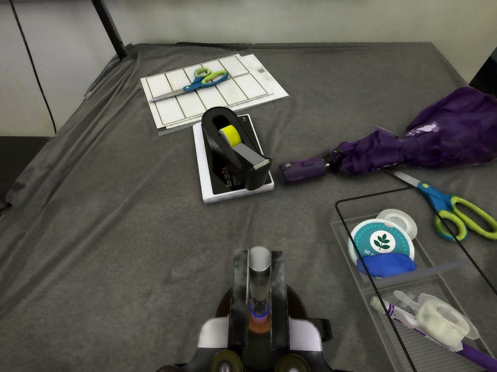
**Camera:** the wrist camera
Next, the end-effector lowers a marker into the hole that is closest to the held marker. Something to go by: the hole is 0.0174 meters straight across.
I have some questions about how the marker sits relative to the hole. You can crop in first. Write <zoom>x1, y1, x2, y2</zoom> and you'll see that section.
<zoom>220, 270, 320, 370</zoom>
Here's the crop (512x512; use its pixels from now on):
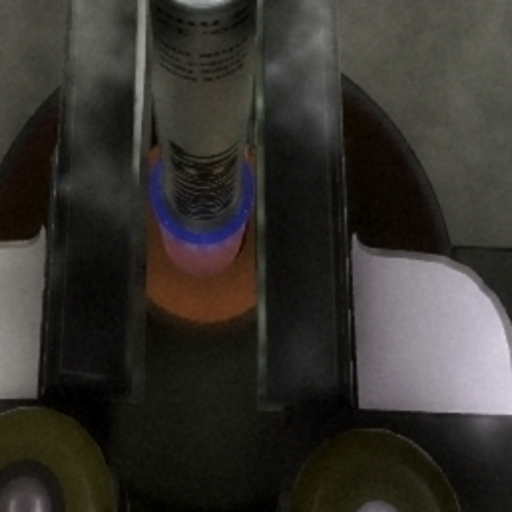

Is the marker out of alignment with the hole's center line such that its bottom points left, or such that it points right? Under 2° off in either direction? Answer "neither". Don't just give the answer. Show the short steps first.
Bottom at (202, 232)
50 mm back along its center line: (201, 183)
If it were straight, that would be at (203, 183)
The difference has a component of 1.2 px left
At about 6.06 px/mm, that's 1.2 / 6.06 = 0.2 mm
Its top leans asin(0.2 / 50) = 0° that way
So: neither

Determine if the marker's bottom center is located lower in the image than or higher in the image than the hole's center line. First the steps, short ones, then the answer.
Bottom at (202, 232), hole at (204, 222)
Gap along the axis ≈ 1.5 mm
Pushed straight in, it lands at (202, 233)
Its miss has a component of 11.2 px down in the image
Scale that way ≈ 5.61 px/mm
Offset = 11.2 / 5.61 = 2.0 mm
So: Lower
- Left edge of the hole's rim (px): (160, 222)
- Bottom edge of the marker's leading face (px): (203, 277)
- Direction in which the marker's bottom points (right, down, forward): [0.04, 0.59, 0.81]
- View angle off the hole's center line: 9°
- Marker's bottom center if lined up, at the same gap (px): (204, 220)
